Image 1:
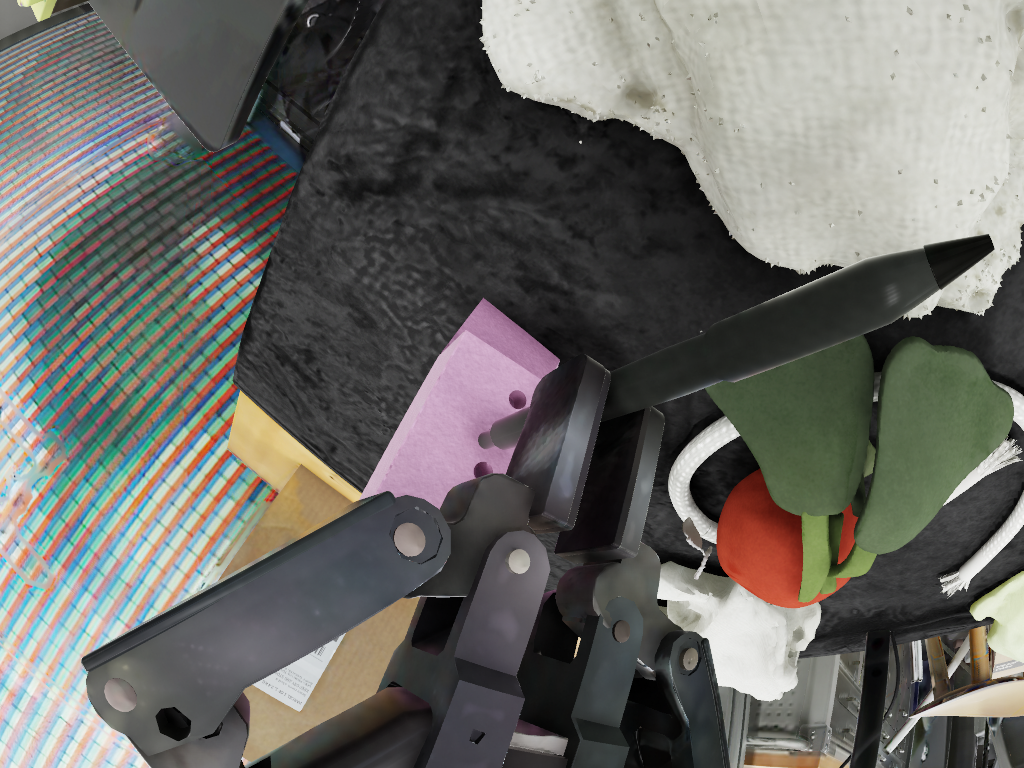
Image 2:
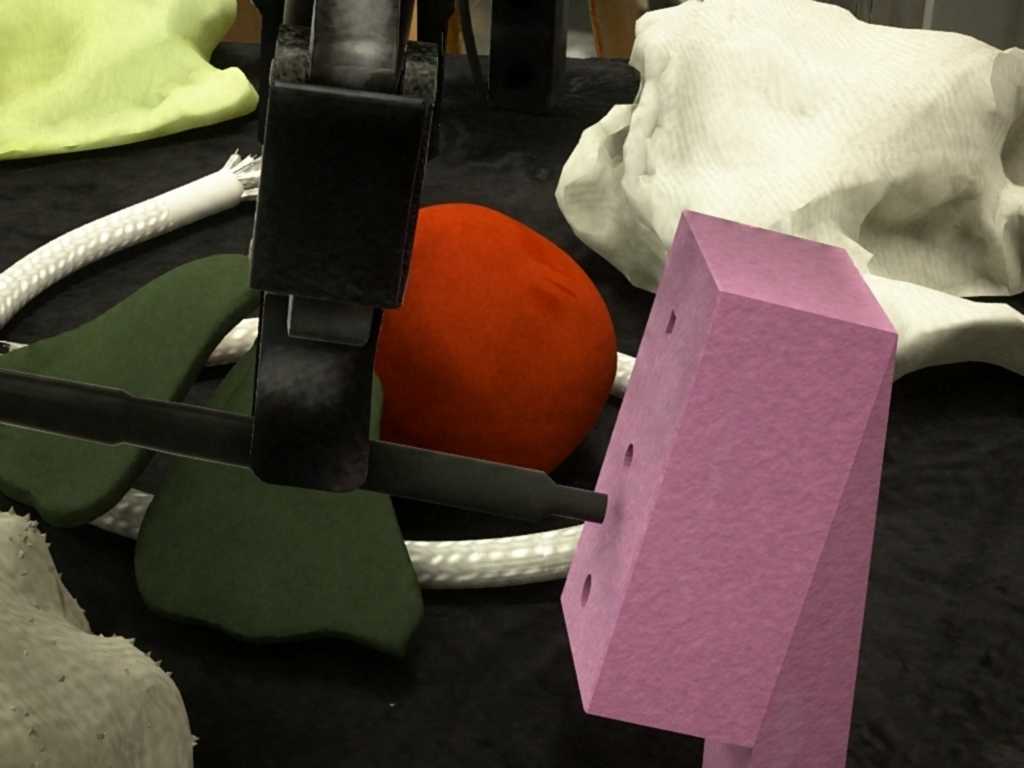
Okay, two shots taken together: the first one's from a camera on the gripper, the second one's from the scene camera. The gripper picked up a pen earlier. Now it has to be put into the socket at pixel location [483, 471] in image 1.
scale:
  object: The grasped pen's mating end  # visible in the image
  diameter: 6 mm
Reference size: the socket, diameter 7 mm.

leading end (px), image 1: (486, 440)
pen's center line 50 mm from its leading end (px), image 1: (575, 409)
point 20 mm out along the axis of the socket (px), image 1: (508, 467)
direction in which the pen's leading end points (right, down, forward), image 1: [-0.48, 0.26, 0.84]
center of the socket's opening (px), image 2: (627, 460)
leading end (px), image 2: (604, 509)
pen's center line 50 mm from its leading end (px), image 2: (353, 461)
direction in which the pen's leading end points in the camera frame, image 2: [0.98, 0.19, 0.11]
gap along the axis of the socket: 2.7 mm
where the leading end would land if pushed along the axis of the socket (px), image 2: (617, 512)
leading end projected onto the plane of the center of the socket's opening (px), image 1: (483, 441)
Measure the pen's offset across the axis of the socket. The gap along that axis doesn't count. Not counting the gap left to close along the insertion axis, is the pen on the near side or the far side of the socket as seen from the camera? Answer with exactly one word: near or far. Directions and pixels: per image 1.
far
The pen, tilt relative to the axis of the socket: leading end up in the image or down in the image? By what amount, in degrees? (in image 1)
down, 1°
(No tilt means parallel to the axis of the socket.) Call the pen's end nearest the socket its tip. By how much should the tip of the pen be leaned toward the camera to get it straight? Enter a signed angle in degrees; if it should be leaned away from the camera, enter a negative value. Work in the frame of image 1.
-4°
